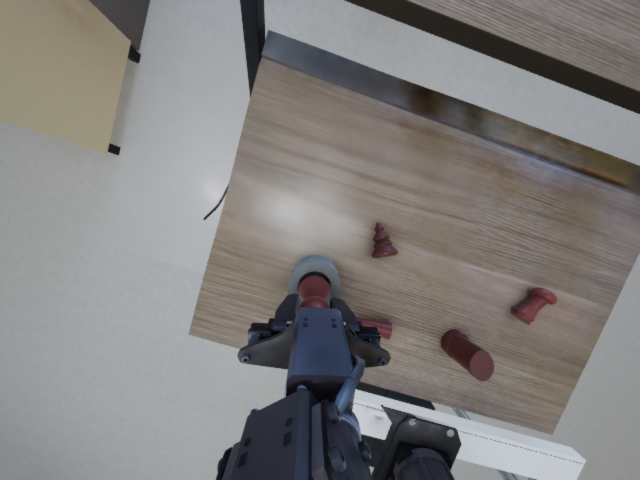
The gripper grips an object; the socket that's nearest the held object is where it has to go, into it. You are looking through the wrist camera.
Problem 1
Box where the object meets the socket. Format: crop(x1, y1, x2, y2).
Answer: crop(260, 250, 360, 350)
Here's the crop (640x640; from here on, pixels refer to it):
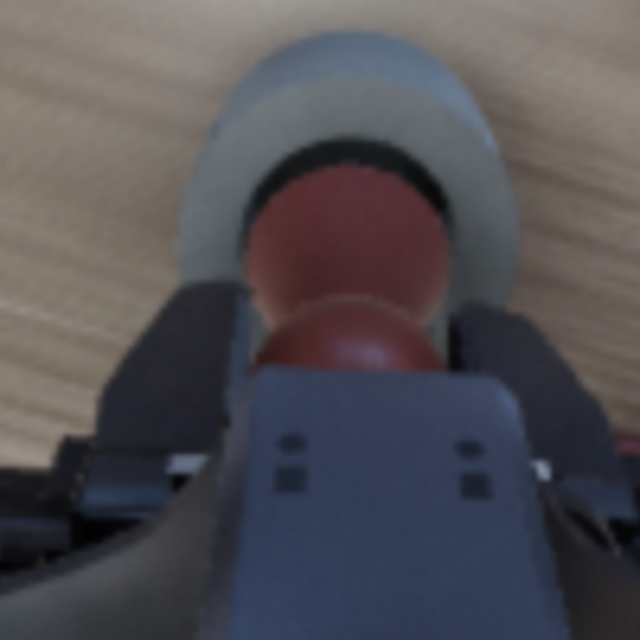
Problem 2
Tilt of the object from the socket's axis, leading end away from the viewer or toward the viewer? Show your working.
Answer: If it were straight, the object would be seen about 20° from end-on
It's seen about 24° from end-on
Its back end leans 24 - 20 = 4° away from the viewer, so its leading end points toward the viewer
=> Toward
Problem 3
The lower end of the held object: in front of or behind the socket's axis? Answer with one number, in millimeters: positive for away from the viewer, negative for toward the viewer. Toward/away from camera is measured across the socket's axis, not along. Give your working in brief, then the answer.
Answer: Leading end at [348, 258], socket at [348, 244]
Gap along the axis ≈ 8.1 mm
Pushed straight in, it lands at [348, 243]
Its miss has a component of 0.4 px toward the viewer
Scale that way ≈ 4.91 px/mm
Offset = 0.4 / 4.91 = 0.1 mm
=> -0.1
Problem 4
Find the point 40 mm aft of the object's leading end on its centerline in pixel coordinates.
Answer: [345, 364]
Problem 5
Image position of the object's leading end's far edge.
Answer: [346, 352]
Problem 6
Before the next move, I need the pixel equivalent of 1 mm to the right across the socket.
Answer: 5.1
